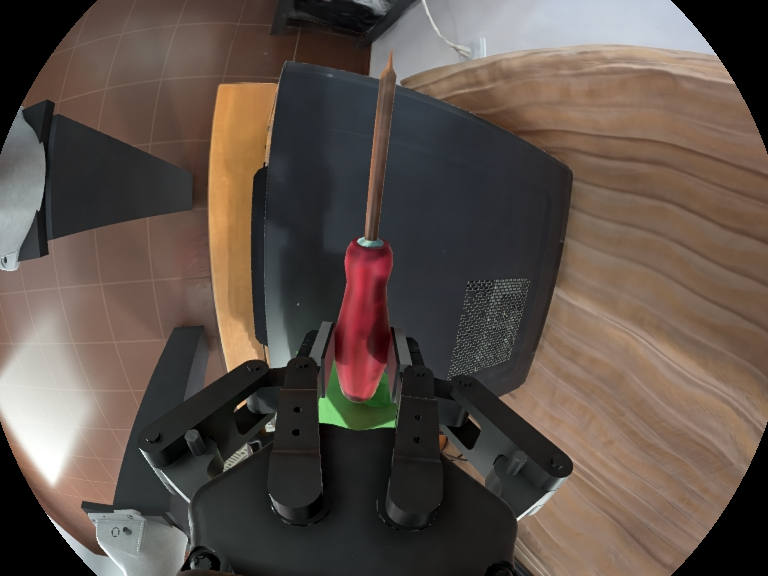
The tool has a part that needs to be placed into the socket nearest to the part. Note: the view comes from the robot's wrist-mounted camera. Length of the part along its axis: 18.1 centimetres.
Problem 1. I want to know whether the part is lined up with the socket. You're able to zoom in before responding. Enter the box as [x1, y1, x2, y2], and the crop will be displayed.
[260, 280, 480, 500]
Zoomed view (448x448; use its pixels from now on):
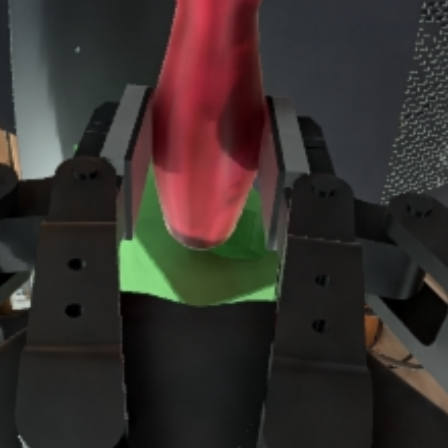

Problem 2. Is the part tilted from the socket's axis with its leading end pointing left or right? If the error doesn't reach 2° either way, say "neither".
neither

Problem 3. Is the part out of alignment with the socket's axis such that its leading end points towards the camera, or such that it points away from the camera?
Away

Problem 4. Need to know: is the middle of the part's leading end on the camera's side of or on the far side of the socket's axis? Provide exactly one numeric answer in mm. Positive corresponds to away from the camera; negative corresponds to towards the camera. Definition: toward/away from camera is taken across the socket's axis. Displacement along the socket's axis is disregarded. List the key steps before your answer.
Leading end at (199, 231), socket at (237, 231)
Gap along the axis ≈ 4.8 mm
Pushed straight in, it lands at (198, 242)
Its miss has a component of 15.8 px towards the camera
Scale that way ≈ 1.86 px/mm
Offset = 15.8 / 1.86 = 8.5 mm
Answer: -8.5

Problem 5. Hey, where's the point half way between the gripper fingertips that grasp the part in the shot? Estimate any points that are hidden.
(206, 135)

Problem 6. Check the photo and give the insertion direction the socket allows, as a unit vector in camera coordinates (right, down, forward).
[-0.13, 0.96, 0.26]

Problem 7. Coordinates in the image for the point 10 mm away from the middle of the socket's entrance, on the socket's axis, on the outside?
(240, 207)

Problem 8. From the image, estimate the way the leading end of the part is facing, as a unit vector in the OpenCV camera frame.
[-0.11, 0.87, 0.48]

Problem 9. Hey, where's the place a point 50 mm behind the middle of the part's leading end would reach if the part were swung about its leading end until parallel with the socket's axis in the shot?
(215, 83)
